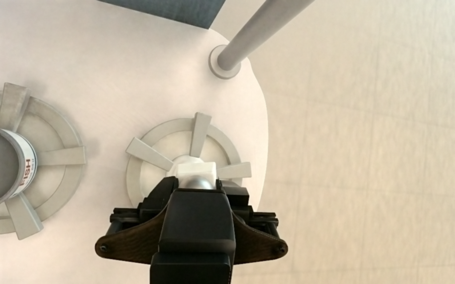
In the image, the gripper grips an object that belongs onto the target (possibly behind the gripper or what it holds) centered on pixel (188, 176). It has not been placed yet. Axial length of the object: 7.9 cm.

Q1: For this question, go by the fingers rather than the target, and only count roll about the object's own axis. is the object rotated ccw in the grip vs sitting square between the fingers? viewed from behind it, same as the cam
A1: yes

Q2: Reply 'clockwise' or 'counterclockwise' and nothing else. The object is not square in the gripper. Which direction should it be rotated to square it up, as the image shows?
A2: clockwise

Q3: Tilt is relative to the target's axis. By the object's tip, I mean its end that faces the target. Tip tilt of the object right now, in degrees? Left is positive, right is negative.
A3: -12°

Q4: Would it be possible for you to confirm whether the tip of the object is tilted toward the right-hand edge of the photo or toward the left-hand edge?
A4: It is tilted toward the right-hand edge.

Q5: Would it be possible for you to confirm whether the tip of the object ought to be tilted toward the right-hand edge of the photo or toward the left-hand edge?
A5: It ought to be tilted toward the left-hand edge.
